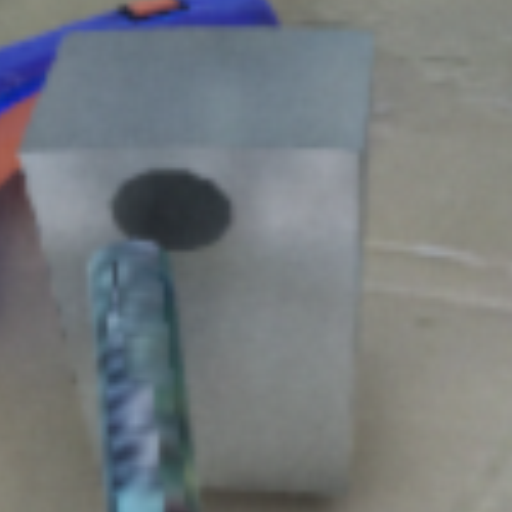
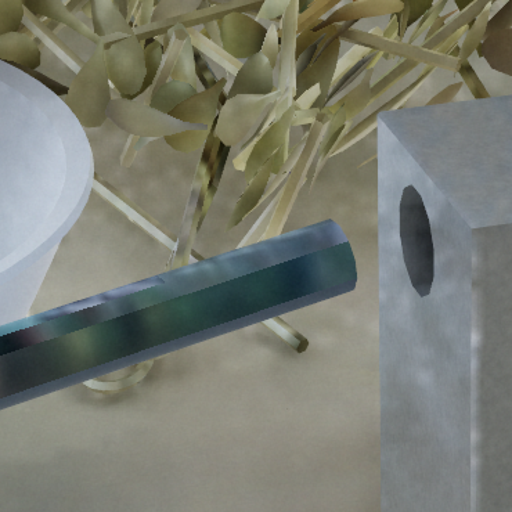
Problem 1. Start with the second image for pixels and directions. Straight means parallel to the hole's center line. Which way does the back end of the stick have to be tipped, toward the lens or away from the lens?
Away from the lens
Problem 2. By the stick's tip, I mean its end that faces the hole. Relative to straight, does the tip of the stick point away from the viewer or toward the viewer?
away
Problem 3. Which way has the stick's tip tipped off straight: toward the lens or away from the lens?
Away from the lens, by 7°.
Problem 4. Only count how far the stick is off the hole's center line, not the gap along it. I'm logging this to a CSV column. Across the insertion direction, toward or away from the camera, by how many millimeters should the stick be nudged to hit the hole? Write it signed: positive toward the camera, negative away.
4.9
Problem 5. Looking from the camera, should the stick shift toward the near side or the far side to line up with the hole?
Near side
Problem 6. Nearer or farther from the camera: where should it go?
nearer
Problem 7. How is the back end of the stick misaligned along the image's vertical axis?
Tilted down
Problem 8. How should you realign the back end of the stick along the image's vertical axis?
Tilt it up
